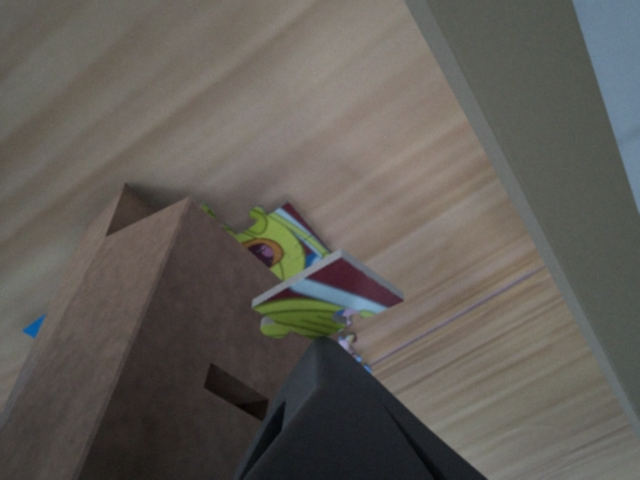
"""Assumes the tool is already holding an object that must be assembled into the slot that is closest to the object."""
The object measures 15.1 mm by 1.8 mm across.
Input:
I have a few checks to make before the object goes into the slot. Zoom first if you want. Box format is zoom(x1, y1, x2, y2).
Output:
zoom(90, 120, 450, 480)
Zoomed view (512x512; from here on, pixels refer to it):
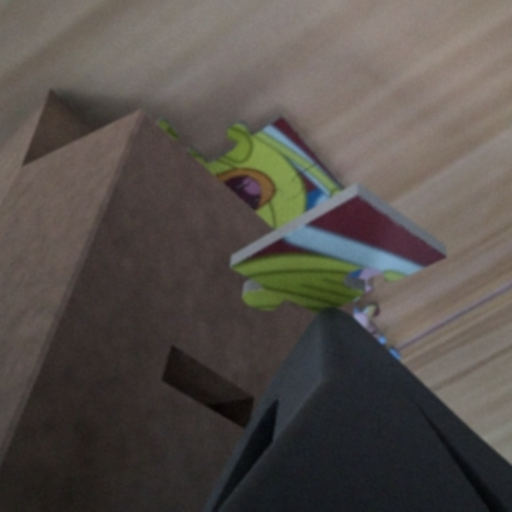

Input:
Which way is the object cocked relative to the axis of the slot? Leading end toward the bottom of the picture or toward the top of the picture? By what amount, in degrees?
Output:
Down, 9°

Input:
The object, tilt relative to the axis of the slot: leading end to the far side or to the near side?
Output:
Far side

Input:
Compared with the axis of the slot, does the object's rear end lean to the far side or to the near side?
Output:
Near side

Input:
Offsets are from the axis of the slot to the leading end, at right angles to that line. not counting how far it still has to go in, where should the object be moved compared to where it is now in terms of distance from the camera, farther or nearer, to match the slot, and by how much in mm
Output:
farther, 5.9 mm

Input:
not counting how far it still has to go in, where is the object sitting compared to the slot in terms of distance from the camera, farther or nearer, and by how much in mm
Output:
nearer, 5.9 mm

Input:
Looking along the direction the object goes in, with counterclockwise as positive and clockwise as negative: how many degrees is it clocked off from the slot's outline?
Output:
3°

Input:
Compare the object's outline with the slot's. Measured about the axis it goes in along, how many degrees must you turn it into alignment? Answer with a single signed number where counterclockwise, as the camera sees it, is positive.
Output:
-3 degrees

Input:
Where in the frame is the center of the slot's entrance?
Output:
(211, 389)

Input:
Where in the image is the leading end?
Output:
(251, 300)

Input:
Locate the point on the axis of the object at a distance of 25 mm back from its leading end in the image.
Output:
(403, 221)

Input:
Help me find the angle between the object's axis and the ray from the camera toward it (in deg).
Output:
47°

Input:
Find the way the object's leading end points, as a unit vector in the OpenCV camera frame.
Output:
[-0.72, 0.44, 0.54]

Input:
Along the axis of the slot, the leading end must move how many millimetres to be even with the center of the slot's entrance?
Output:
14.5 mm

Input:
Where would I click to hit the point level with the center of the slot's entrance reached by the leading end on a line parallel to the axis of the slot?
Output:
(170, 321)

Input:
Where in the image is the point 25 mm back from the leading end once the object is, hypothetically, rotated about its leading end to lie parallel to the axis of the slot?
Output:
(427, 254)
